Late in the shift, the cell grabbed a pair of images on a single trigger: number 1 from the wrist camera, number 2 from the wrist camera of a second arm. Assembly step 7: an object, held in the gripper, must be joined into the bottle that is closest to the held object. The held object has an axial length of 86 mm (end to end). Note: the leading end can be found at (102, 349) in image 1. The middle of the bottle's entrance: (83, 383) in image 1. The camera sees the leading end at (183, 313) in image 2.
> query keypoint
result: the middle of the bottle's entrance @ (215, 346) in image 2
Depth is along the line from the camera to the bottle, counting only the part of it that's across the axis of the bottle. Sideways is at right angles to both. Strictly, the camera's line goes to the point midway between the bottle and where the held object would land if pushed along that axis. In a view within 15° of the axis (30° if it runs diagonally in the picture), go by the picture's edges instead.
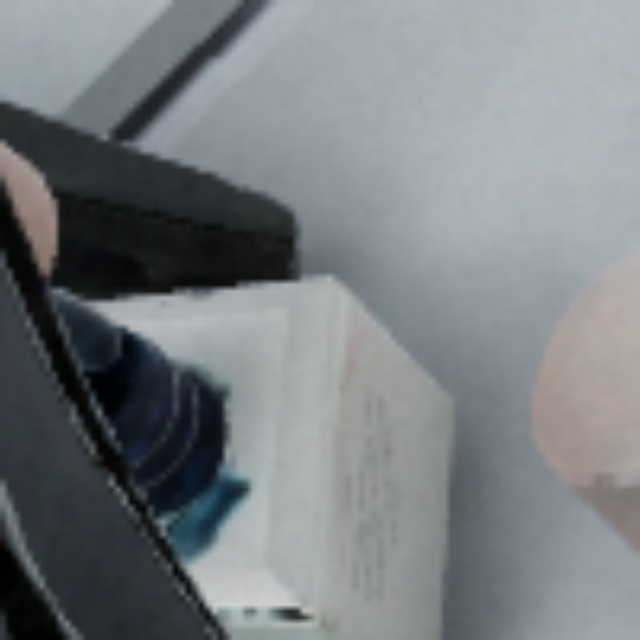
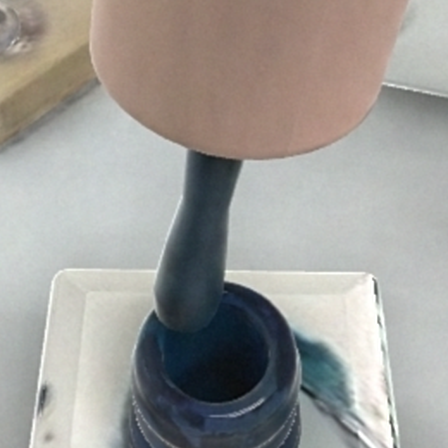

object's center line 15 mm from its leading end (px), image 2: (211, 175)
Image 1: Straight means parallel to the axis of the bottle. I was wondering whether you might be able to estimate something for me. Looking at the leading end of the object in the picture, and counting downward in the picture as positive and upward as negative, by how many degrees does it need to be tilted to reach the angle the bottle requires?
+3°
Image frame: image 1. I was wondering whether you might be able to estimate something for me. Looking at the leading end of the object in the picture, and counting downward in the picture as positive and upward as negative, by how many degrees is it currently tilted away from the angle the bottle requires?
-3°
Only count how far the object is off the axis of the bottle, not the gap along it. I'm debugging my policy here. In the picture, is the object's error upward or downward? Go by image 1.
Upward
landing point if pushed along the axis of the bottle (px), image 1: (108, 354)
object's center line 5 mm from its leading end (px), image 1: (76, 330)
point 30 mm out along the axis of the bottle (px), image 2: (220, 51)
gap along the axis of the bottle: 1.1 mm
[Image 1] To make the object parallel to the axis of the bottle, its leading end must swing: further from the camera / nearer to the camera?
nearer
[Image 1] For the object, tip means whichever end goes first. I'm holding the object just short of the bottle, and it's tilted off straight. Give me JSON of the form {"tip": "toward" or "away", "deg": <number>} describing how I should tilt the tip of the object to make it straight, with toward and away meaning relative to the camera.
{"tip": "toward", "deg": 8}
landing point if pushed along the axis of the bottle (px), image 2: (183, 321)
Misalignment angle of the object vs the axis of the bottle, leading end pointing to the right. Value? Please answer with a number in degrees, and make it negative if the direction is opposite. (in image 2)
-7
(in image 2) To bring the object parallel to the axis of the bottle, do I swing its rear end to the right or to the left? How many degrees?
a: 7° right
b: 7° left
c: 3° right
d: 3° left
b
